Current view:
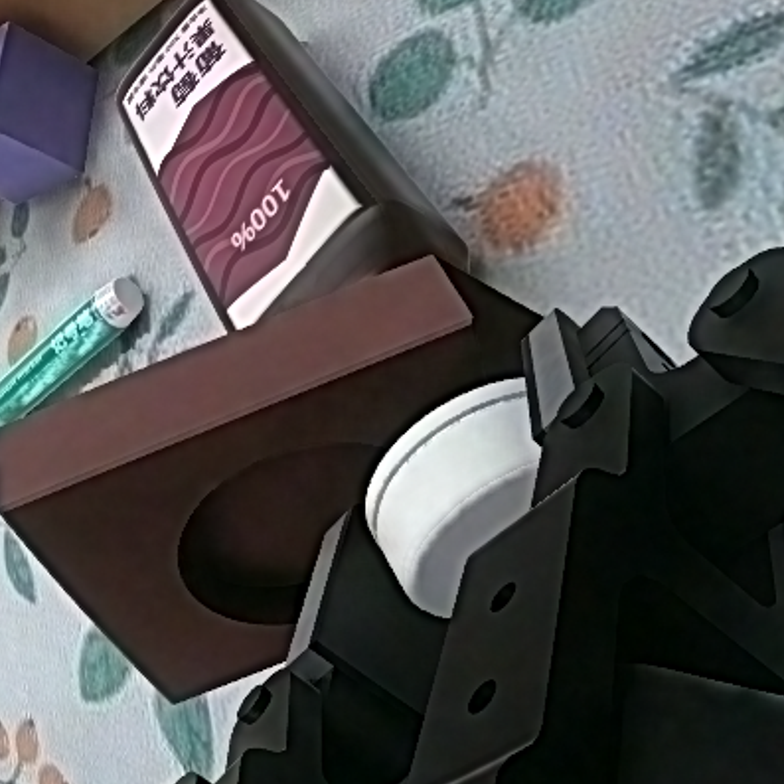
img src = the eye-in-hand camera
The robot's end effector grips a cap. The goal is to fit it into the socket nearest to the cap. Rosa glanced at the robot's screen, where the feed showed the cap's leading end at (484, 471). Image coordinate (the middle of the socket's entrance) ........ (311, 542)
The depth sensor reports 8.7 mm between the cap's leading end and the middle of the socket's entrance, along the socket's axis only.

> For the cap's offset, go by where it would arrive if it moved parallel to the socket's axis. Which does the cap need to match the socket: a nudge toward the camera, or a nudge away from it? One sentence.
It needs a nudge away from the camera.
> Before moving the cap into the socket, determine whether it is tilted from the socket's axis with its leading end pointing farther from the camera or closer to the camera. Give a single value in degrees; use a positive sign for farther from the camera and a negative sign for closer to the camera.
-4
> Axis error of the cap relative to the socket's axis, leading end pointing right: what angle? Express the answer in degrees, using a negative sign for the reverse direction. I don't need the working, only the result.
-1
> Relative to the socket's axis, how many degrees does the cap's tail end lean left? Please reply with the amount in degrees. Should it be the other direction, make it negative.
-1
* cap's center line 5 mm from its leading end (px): (499, 496)
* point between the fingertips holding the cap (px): (488, 481)
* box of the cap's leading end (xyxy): [363, 375, 595, 554]
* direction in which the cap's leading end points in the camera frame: [-0.47, -0.60, 0.65]
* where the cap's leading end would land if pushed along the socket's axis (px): (462, 432)
